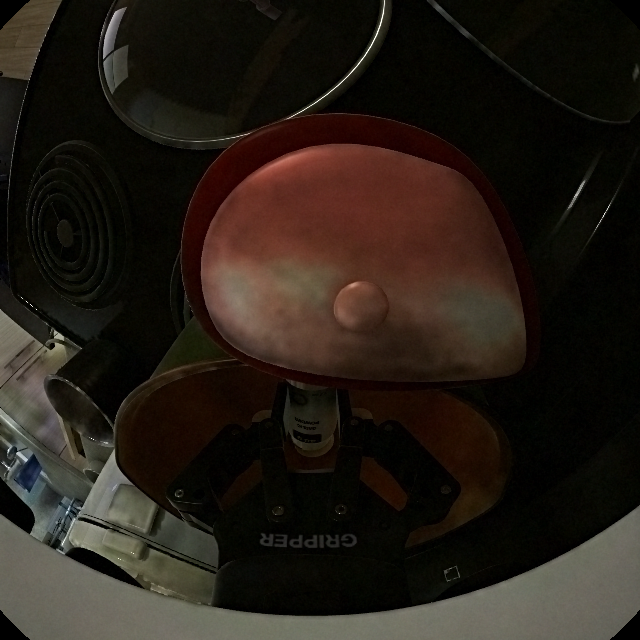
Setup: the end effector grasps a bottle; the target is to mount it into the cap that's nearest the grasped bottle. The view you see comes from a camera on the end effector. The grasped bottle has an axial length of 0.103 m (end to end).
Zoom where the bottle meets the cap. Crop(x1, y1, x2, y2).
crop(250, 320, 410, 480)
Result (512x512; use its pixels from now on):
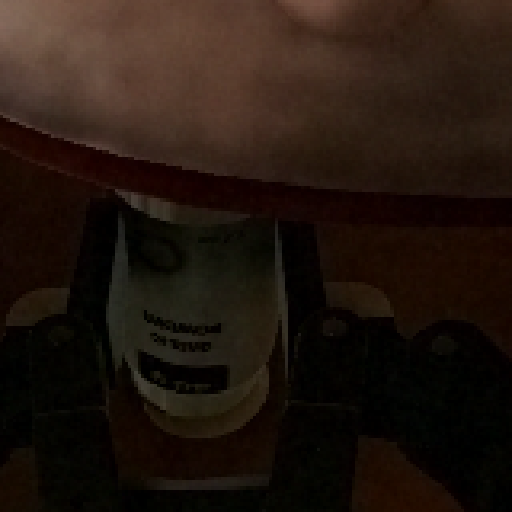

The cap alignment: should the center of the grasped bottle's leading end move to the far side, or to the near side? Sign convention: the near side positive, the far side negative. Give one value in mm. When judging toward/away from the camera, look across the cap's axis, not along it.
-5.4

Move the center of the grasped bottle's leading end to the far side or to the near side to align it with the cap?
far side

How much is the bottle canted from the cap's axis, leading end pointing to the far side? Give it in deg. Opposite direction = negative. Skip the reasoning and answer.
11

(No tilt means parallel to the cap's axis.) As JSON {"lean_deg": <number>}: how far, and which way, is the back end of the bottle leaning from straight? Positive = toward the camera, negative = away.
{"lean_deg": 11}

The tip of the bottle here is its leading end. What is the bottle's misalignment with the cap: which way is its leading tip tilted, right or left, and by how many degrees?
Left, 8 degrees

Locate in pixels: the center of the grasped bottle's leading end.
(195, 362)

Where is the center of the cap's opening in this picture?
(198, 362)

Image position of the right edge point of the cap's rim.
(262, 345)

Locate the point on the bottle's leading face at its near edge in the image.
(209, 416)

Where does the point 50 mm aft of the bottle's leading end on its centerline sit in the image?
(197, 263)

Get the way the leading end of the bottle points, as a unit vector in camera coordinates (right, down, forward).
[-0.03, 0.78, 0.62]

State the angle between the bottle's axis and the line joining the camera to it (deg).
30 degrees

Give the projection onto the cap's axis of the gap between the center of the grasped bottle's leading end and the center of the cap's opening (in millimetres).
6.6 mm
